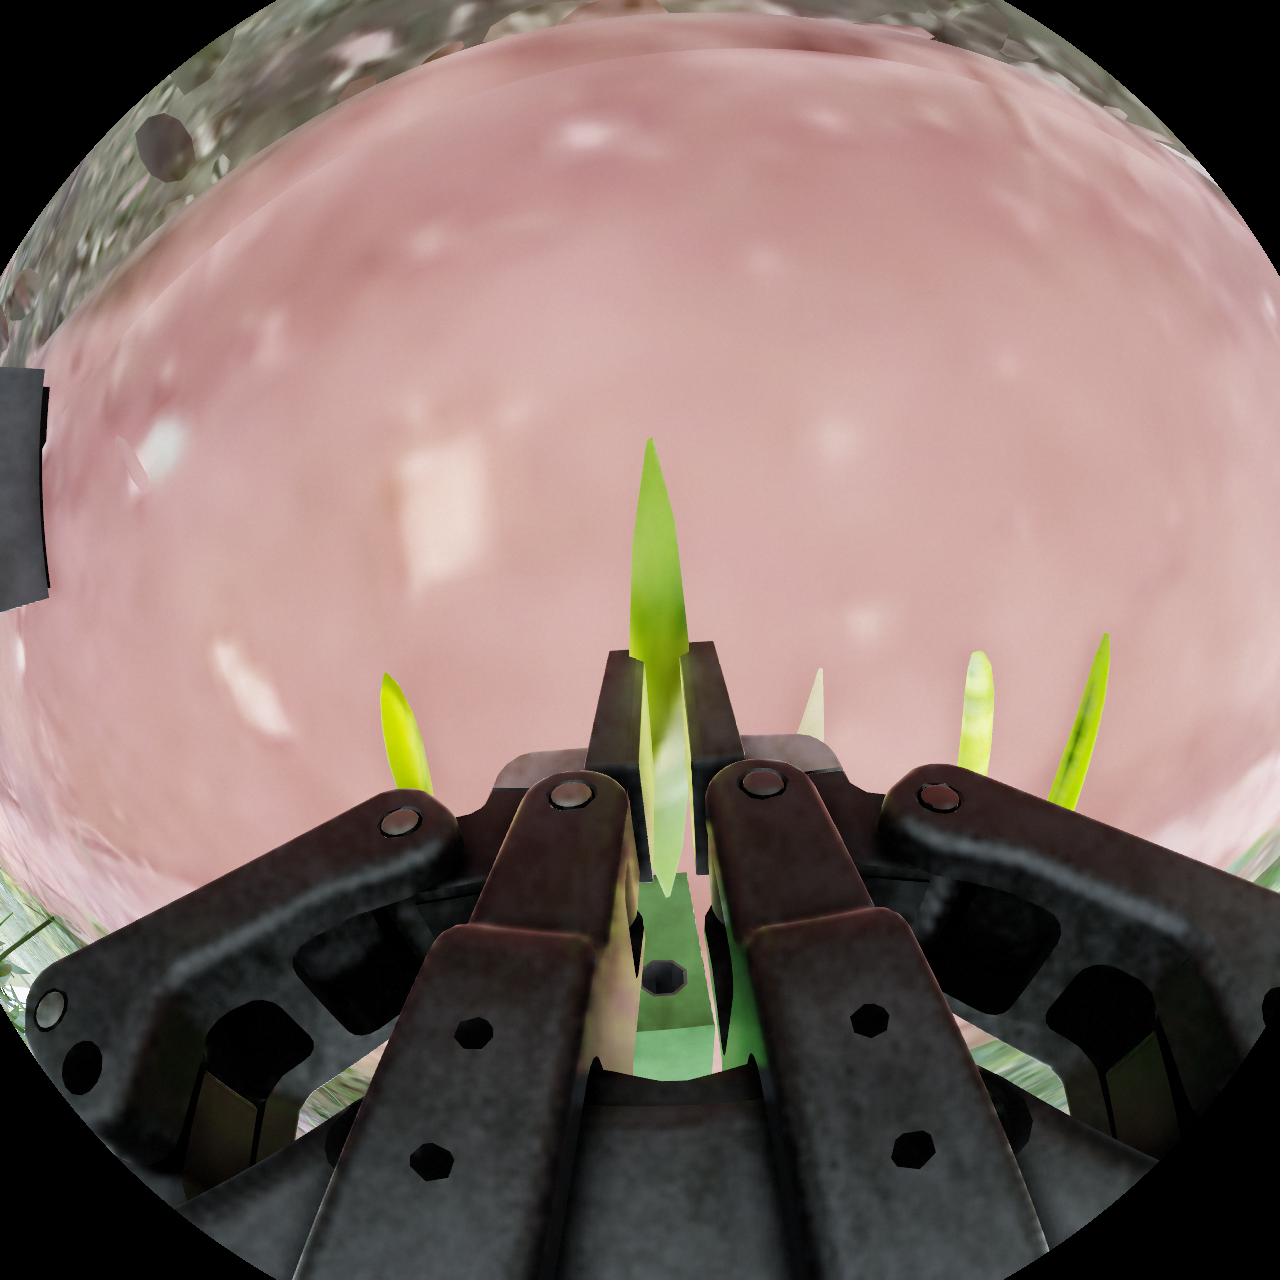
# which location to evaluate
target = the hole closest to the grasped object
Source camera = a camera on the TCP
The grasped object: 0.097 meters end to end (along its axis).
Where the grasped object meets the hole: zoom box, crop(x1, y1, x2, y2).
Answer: crop(550, 750, 870, 1070)
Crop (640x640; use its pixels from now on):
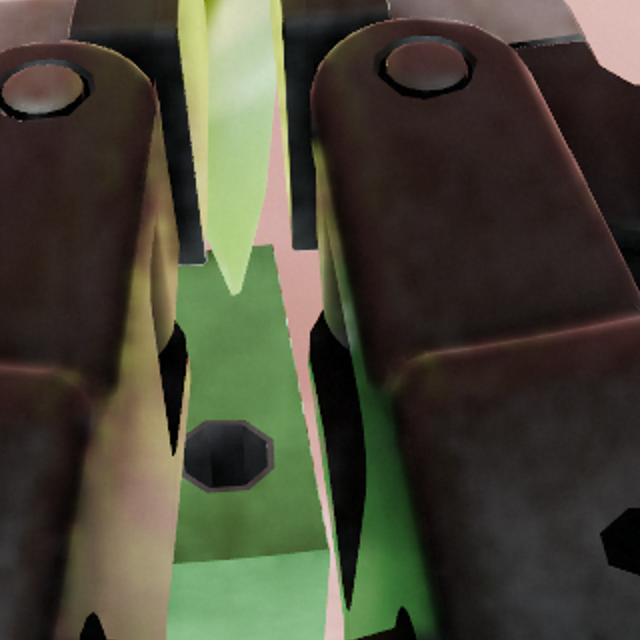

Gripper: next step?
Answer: Shift the grasped object 2.5 mm left and 3.4 mm towards the camera. Then push it straight in.

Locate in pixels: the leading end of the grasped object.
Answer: [235, 293]

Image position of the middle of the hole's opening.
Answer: [224, 455]

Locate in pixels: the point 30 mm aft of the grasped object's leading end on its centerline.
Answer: [228, 85]

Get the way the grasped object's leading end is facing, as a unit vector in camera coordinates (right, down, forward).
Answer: [0.05, 0.96, 0.28]

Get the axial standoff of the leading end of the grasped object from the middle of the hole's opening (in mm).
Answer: 27.4 mm

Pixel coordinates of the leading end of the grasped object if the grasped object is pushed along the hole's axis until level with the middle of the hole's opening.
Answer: [242, 434]
